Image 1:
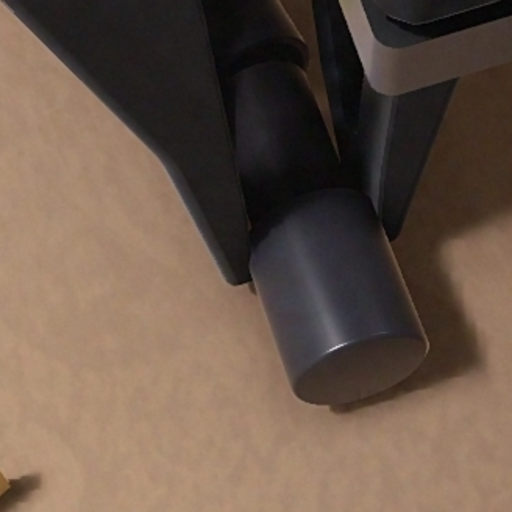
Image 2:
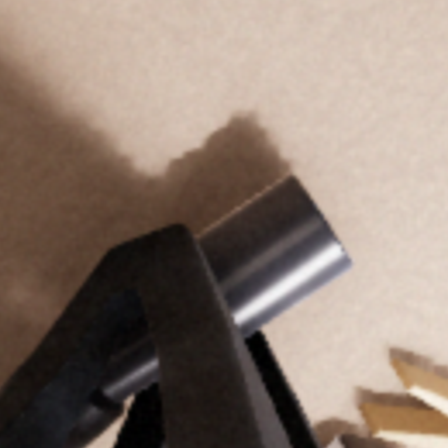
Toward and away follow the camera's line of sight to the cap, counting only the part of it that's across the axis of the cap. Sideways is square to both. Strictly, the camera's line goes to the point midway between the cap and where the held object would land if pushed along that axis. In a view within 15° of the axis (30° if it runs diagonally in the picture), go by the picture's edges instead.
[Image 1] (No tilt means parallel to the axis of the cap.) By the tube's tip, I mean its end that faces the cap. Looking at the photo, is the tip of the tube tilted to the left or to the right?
To the right.
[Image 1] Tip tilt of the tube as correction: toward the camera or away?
As correction, the tip should be tilted 5° toward the camera.
